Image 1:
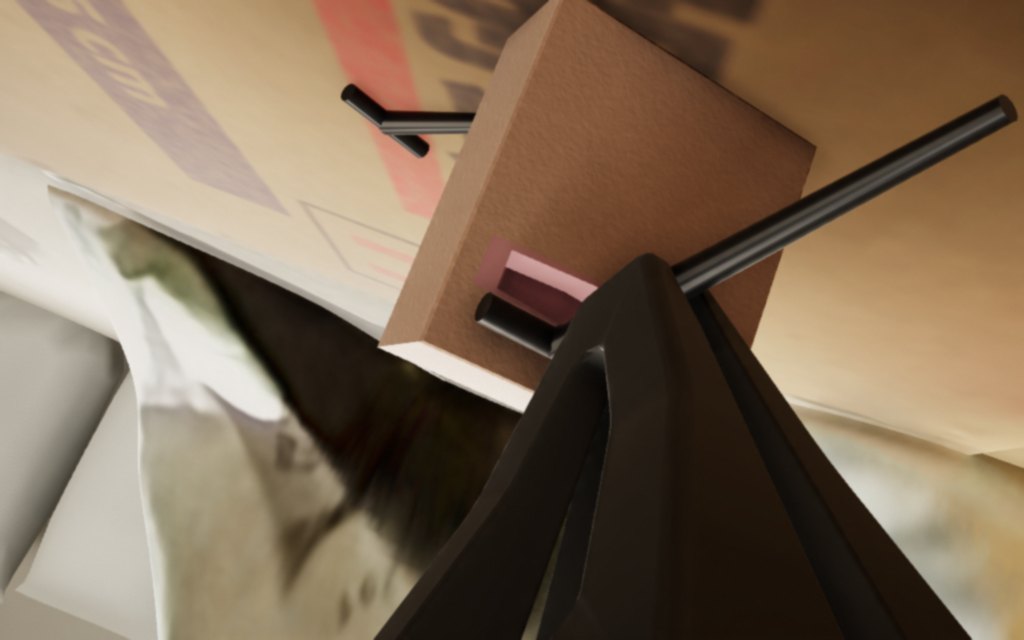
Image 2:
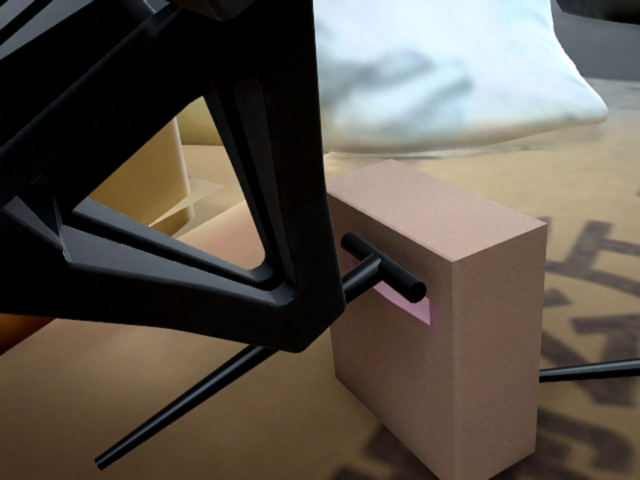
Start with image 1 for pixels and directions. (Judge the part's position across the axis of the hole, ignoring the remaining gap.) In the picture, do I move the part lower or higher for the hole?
Move it higher in the picture.
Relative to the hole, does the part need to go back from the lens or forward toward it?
Back from the lens, 8 mm.
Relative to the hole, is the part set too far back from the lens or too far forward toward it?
Too far forward toward the lens, 8 mm.
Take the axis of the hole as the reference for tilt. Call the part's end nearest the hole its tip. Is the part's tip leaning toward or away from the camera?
It's leaning toward the camera.
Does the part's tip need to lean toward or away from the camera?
It needs to lean away from the camera.
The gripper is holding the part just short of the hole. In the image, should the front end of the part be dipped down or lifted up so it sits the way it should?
up
